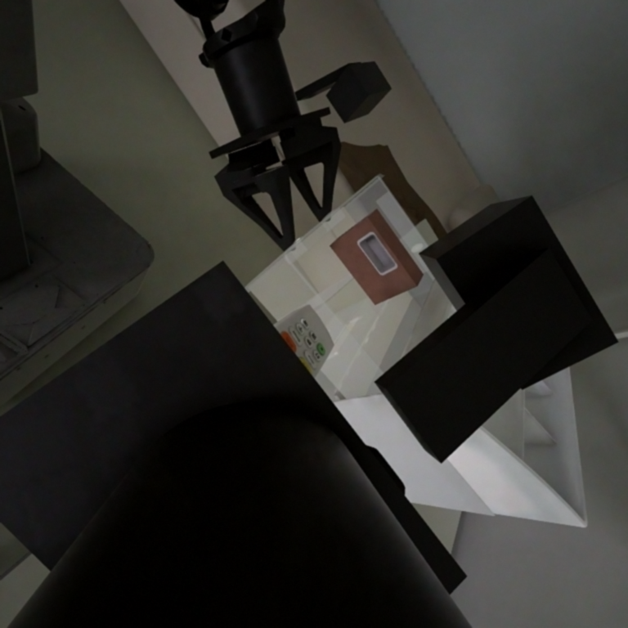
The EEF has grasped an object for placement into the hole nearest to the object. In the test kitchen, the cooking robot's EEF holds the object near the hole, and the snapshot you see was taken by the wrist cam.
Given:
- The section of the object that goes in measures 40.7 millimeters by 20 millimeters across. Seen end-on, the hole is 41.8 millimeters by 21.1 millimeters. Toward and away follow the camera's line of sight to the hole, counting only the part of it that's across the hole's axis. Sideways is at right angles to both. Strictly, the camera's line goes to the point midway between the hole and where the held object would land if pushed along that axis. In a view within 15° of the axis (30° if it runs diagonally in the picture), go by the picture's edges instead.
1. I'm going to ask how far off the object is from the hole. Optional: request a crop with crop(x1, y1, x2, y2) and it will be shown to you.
crop(230, 160, 440, 370)
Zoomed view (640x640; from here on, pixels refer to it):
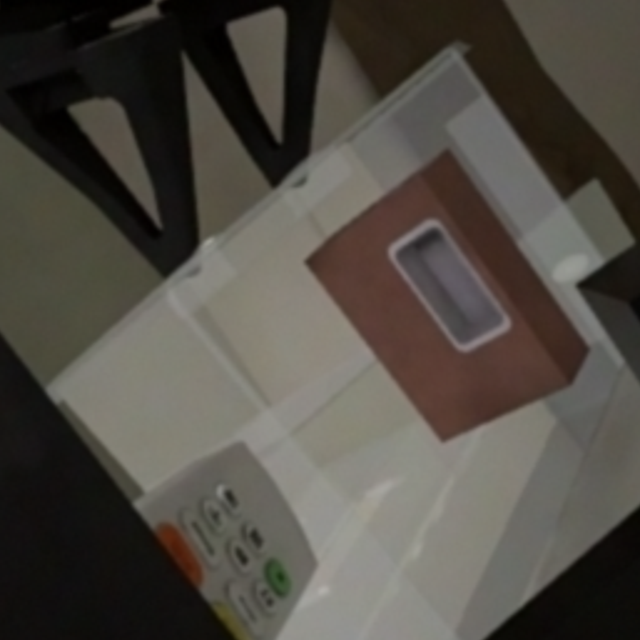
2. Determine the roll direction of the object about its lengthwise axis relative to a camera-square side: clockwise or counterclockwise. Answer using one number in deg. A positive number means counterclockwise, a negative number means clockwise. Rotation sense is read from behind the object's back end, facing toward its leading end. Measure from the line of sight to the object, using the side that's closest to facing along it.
-20.6
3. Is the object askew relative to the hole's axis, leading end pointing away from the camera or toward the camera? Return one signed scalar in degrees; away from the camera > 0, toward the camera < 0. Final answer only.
9.2
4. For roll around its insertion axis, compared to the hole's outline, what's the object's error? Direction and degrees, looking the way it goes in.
Clockwise 5.8°
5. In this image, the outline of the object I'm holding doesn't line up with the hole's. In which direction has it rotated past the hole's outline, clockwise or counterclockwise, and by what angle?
Clockwise, 5.8°.
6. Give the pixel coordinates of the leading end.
[260, 508]
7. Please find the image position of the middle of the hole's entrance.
[448, 287]
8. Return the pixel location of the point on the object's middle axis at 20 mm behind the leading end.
[223, 549]
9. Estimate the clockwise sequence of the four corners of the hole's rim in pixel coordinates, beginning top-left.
[391, 254], [436, 223], [507, 322], [460, 347]
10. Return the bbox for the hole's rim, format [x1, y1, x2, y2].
[391, 223, 507, 347]
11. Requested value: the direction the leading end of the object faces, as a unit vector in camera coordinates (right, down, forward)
[0.45, -0.46, 0.77]
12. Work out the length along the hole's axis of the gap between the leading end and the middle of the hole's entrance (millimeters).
130
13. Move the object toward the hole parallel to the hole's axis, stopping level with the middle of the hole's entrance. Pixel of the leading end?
[443, 283]
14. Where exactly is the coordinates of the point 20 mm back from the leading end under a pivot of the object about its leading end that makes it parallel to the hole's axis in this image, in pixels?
[220, 558]
